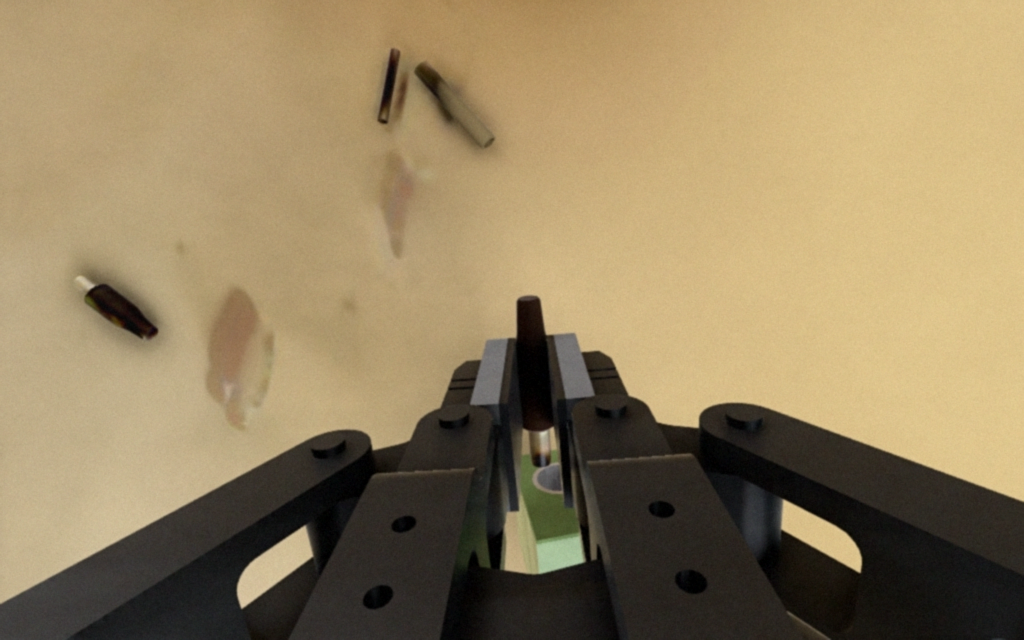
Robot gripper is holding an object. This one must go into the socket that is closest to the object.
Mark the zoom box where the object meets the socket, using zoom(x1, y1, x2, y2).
zoom(430, 320, 650, 540)
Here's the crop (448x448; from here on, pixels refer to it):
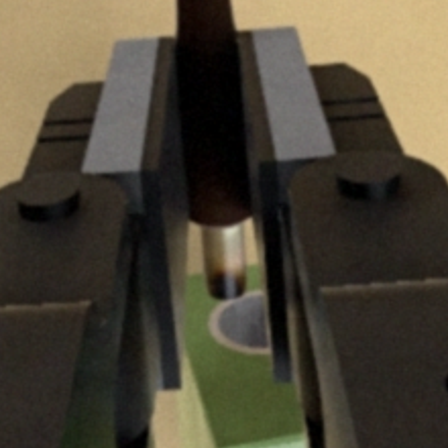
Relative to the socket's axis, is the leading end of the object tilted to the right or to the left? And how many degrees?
0°
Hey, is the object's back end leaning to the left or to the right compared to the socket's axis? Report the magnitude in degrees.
0°
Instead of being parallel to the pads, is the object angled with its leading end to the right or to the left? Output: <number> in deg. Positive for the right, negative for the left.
0
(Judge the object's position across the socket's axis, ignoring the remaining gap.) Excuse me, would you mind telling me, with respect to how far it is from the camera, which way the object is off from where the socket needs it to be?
Too near the camera
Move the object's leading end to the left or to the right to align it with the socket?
right
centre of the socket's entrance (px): x=261, y=320
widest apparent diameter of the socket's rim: 88 px
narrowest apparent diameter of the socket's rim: 52 px
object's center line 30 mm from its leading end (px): x=208, y=64
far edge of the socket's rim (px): x=259, y=295
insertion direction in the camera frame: [0.09, 0.95, 0.30]
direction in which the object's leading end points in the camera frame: [0.09, 0.95, 0.30]
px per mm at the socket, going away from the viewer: 4.6
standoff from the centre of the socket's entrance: 0.006 m
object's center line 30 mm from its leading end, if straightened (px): x=208, y=65
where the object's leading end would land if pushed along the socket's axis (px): x=230, y=331
